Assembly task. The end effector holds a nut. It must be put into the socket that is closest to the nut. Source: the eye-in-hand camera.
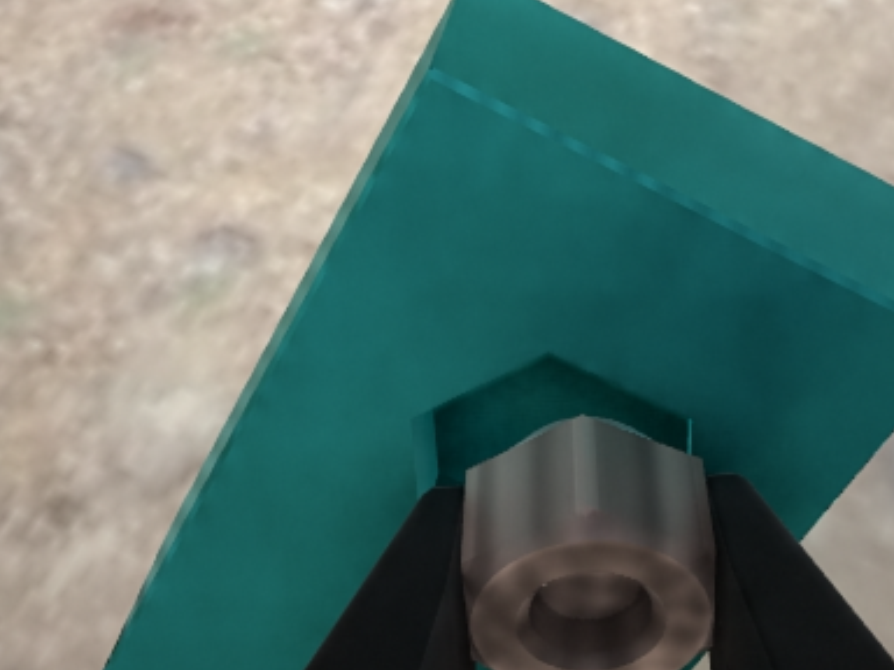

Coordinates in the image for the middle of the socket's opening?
x=552, y=483
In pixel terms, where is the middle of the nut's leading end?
x=584, y=472
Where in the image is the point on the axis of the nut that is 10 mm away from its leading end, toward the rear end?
x=588, y=565
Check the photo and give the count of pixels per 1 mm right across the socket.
11.4
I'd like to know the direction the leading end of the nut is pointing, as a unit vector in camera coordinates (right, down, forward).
[-0.04, -0.52, 0.86]
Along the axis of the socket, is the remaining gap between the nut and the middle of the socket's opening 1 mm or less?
yes
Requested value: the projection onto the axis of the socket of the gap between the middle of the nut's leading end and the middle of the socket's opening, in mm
0.8
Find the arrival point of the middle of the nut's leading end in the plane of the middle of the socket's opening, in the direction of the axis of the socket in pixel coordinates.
x=585, y=466
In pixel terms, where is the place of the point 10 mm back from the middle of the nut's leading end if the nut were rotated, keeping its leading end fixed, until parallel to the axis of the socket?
x=577, y=558
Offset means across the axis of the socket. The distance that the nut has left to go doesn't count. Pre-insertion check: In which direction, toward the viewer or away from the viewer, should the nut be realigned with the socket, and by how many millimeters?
Away from the viewer, 2.3 mm
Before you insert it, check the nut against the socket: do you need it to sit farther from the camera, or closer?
Farther
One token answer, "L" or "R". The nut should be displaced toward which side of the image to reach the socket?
L
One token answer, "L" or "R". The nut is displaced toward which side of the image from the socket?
R
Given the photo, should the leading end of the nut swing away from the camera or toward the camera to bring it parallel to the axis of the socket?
away
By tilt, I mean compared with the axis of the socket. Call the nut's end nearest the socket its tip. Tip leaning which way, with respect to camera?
Toward the camera.
